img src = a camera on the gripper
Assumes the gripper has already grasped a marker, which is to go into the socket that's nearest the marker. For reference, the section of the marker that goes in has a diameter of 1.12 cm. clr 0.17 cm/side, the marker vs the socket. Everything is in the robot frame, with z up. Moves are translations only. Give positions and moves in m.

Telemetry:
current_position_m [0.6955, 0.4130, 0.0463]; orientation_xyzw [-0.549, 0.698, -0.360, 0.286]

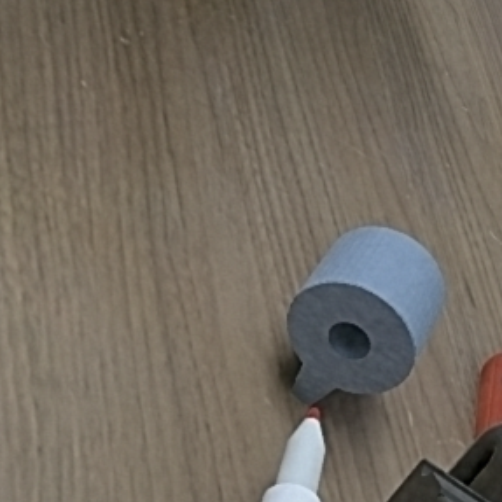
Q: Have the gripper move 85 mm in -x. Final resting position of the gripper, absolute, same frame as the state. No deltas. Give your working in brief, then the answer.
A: Now at [0.6955, 0.4130, 0.0463]
Move by [-0.0850, 0.0000, 0.0000]
x: 0.6955 - 0.0850 = 0.6105
y: 0.4130 + 0.0000 = 0.4130
z: 0.0463 + 0.0000 = 0.0463
=> [0.6105, 0.4130, 0.0463]

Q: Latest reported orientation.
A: [-0.549, 0.698, -0.360, 0.286]
